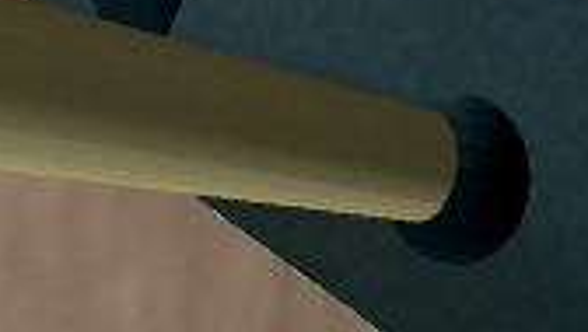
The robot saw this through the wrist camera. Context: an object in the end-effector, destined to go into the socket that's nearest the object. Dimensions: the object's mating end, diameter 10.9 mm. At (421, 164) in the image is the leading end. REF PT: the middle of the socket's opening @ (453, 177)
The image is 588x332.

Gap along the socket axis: 2 mm
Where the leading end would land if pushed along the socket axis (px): (433, 166)
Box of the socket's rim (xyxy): [382, 92, 529, 264]
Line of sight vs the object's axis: 55 degrees
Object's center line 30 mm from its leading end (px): (65, 94)
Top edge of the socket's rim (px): (465, 92)
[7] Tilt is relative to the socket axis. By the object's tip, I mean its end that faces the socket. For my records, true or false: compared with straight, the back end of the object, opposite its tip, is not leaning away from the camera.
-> False
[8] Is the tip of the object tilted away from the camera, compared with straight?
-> No
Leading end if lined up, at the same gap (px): (441, 175)
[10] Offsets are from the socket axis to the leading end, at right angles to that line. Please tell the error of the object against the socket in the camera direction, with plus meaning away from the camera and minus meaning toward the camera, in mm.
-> +2 mm
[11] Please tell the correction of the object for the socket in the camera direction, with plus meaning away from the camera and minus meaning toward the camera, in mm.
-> -2 mm
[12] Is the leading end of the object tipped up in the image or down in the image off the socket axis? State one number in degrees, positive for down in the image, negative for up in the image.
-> 0
